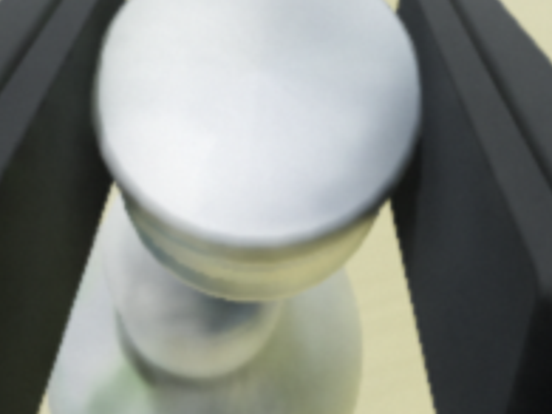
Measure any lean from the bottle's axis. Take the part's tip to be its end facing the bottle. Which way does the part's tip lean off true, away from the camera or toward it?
Away
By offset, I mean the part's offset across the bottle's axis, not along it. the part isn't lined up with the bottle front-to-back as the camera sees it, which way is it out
forward, toward the camera
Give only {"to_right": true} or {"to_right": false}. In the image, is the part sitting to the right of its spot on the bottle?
{"to_right": true}
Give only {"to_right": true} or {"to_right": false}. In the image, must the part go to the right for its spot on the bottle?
{"to_right": false}
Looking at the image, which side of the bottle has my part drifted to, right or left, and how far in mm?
Right, 6.9 mm
